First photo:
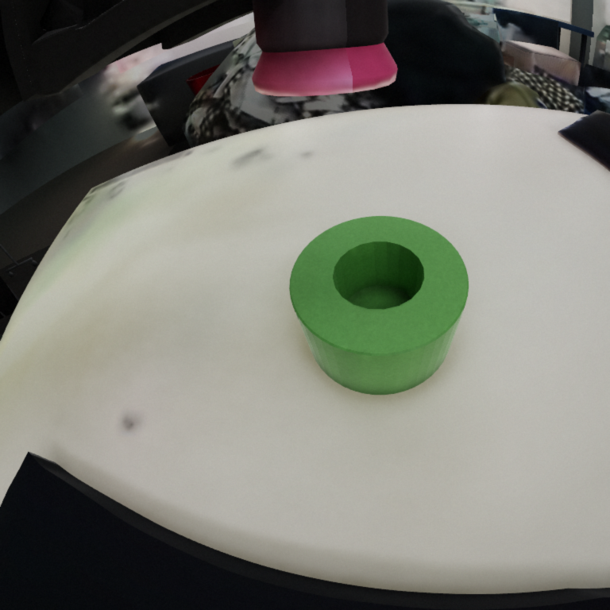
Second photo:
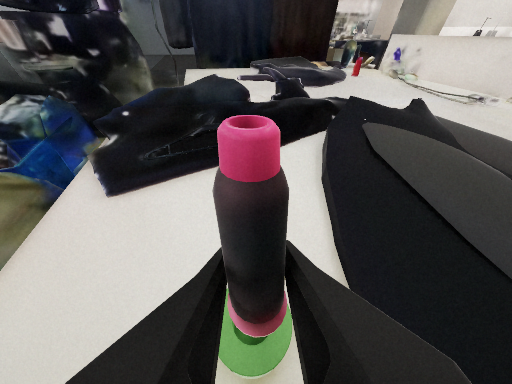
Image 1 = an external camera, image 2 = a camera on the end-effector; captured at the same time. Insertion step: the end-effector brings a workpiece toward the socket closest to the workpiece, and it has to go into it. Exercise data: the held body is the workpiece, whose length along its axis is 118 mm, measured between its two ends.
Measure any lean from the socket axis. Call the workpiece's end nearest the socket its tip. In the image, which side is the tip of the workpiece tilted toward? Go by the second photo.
Right
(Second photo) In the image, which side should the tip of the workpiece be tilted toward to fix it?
Left
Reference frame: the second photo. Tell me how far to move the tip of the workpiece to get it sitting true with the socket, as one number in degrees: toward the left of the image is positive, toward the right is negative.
2°
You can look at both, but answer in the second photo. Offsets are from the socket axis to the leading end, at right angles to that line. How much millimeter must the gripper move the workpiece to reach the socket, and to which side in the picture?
3.6 mm to the left
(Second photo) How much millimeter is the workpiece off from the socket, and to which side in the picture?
3.6 mm to the right
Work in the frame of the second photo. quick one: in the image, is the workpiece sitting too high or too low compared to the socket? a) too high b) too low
b
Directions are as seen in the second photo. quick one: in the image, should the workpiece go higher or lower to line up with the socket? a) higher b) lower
a
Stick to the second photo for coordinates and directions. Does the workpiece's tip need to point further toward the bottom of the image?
No
